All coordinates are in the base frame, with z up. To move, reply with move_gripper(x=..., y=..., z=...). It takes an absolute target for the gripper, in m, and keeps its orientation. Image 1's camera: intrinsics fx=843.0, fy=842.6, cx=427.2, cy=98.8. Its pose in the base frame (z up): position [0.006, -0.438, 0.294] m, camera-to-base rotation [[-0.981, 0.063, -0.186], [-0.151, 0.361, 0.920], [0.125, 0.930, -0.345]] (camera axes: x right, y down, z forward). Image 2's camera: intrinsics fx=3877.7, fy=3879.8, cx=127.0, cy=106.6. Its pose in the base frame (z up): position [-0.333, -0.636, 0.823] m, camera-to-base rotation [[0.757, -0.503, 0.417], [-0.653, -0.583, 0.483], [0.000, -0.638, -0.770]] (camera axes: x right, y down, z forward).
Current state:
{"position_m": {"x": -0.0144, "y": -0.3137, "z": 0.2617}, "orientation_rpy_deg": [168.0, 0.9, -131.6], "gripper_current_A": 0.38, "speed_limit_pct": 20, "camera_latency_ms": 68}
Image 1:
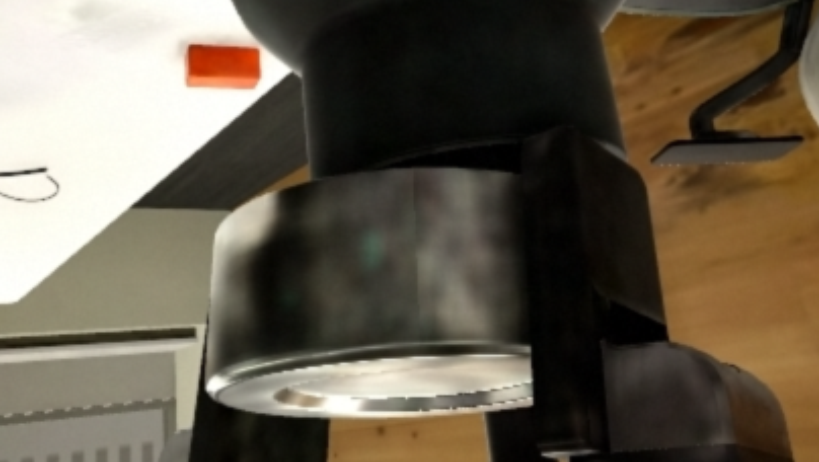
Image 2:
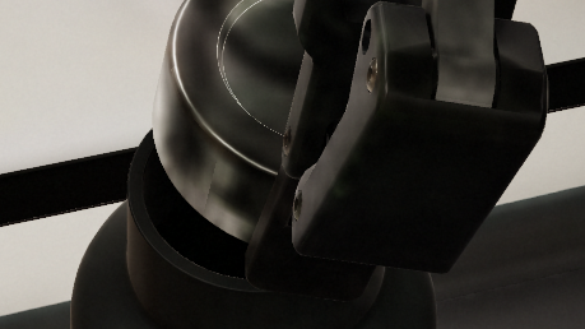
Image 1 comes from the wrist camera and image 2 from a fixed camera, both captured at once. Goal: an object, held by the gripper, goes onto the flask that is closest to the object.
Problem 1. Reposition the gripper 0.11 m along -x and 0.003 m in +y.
move_gripper(x=-0.1244, y=-0.3107, z=0.2617)
